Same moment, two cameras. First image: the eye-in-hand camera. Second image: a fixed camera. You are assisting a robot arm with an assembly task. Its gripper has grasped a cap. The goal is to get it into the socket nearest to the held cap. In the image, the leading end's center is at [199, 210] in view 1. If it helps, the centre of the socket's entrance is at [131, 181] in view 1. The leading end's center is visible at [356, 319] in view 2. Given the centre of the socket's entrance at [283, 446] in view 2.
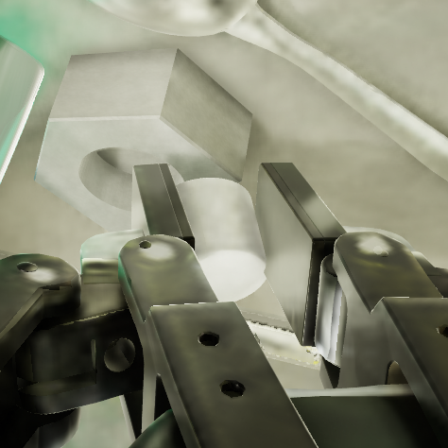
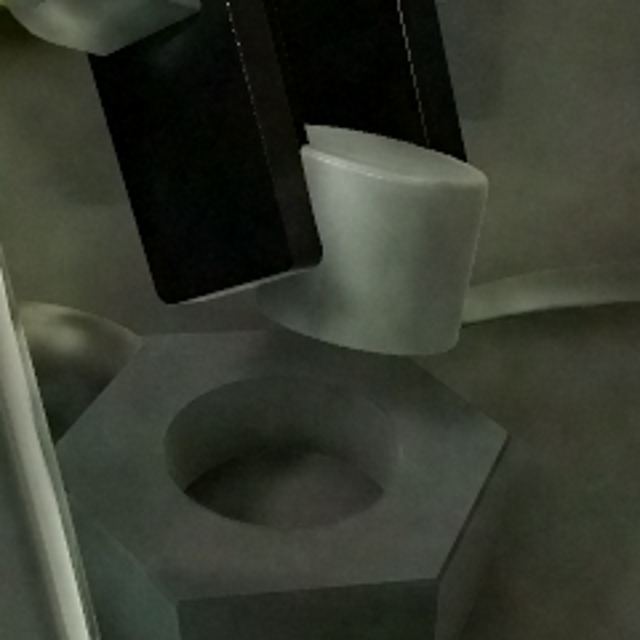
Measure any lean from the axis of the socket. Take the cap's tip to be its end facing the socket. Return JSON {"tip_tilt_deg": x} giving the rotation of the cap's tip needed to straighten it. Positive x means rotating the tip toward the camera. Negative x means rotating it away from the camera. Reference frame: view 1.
{"tip_tilt_deg": 5.7}
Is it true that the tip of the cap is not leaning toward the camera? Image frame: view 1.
Yes
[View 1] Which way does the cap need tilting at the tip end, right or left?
Right
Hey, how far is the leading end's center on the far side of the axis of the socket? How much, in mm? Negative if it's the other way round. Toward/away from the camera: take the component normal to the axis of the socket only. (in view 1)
-5
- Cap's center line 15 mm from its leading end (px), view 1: [212, 267]
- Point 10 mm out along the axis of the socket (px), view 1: [122, 217]
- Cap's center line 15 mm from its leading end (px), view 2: [380, 182]
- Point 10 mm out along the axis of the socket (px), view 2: [281, 370]
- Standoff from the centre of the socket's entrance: 6 mm
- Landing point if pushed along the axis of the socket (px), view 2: [355, 366]
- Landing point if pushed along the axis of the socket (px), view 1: [203, 187]
